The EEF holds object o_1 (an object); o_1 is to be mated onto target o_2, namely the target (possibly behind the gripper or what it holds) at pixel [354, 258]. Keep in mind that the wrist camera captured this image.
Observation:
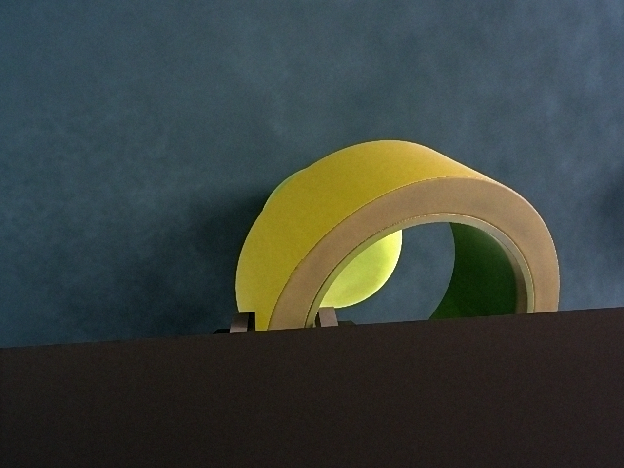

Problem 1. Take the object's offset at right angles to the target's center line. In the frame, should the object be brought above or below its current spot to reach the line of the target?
Above
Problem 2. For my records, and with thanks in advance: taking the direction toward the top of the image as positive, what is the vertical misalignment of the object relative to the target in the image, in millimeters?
-1 mm
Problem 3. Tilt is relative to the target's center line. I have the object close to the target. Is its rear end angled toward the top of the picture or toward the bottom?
Bottom
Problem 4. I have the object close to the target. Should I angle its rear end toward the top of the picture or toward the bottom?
Top
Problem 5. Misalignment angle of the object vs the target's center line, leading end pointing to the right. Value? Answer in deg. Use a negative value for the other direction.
1
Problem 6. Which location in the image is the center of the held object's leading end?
(367, 270)
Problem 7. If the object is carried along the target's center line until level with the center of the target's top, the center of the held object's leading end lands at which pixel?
(357, 261)
